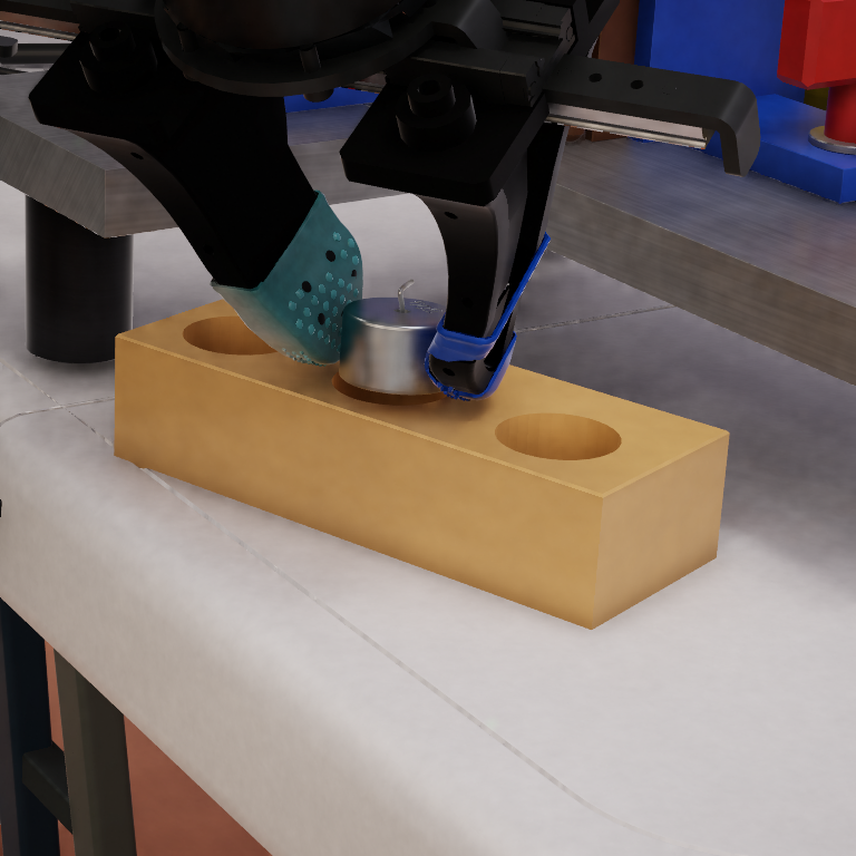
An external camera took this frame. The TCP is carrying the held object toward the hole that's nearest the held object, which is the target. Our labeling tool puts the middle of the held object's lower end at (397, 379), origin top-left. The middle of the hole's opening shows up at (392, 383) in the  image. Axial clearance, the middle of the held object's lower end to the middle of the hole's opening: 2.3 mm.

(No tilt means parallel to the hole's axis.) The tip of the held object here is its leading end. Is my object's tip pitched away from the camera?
No.
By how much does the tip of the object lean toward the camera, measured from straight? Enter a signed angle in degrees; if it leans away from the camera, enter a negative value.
5°
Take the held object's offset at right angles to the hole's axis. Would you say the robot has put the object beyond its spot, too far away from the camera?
No
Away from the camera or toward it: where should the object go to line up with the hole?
Away from it
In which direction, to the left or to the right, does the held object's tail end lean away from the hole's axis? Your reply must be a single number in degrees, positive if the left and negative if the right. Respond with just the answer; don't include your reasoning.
-1
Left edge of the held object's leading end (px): (338, 375)
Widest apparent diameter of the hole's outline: 121 px
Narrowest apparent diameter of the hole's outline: 42 px
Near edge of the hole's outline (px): (391, 405)
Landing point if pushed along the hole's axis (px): (396, 389)
